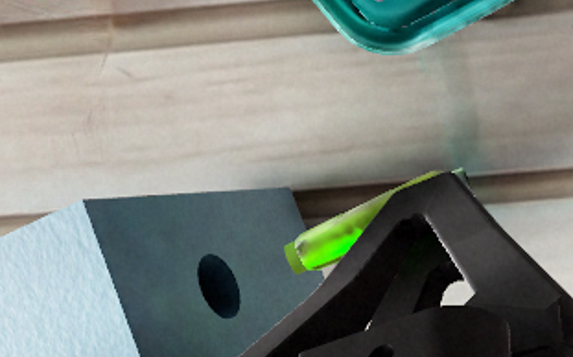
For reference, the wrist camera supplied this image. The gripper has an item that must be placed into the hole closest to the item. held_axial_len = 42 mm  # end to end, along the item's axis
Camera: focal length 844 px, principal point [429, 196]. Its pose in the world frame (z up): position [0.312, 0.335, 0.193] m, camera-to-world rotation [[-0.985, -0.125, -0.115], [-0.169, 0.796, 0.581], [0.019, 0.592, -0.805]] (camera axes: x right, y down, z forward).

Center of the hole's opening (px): [219, 286]
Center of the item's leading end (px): [291, 260]
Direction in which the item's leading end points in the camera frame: [-0.92, 0.39, 0.09]
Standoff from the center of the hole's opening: 14.8 mm
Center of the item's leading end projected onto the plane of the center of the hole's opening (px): [234, 283]

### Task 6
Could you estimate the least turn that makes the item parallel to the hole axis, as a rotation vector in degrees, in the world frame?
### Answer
[-5, 7, 5]

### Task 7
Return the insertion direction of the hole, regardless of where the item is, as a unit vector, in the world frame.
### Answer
[0.81, 0.59, 0.00]

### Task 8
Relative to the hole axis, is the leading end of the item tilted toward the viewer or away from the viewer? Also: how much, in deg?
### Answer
10° toward

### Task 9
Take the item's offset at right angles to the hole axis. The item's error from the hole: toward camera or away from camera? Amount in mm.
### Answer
Away from camera, 6.3 mm.

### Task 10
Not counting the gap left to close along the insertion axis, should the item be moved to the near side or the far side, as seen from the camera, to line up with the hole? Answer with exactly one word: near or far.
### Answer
near
